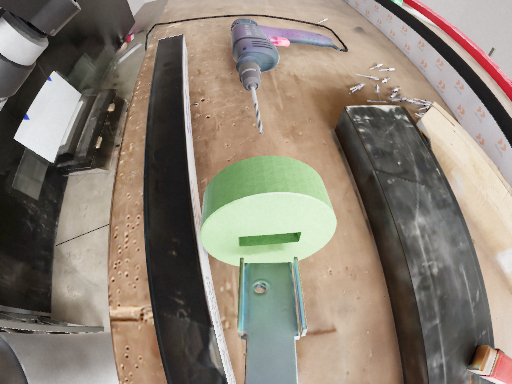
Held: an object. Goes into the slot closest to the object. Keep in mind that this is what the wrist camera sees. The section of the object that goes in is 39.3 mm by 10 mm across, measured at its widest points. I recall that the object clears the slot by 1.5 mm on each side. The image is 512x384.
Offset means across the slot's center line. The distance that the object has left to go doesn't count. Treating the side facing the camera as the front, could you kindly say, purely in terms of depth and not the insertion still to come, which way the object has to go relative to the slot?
Toward the front
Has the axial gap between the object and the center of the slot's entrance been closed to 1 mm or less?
No
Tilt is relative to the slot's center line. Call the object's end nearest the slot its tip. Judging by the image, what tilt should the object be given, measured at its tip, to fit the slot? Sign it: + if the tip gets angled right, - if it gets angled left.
-3°
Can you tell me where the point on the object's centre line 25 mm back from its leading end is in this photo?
(269, 291)
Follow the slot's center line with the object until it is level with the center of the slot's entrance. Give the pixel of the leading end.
(266, 248)
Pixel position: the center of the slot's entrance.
(269, 239)
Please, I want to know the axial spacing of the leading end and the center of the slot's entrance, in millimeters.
10 mm
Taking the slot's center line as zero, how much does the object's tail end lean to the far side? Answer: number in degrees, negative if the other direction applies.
-14
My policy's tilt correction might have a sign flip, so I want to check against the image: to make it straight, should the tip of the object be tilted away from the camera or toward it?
The tip should be tilted toward the camera.
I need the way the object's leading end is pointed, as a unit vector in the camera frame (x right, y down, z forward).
[0.01, -0.55, 0.83]
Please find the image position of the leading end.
(268, 260)
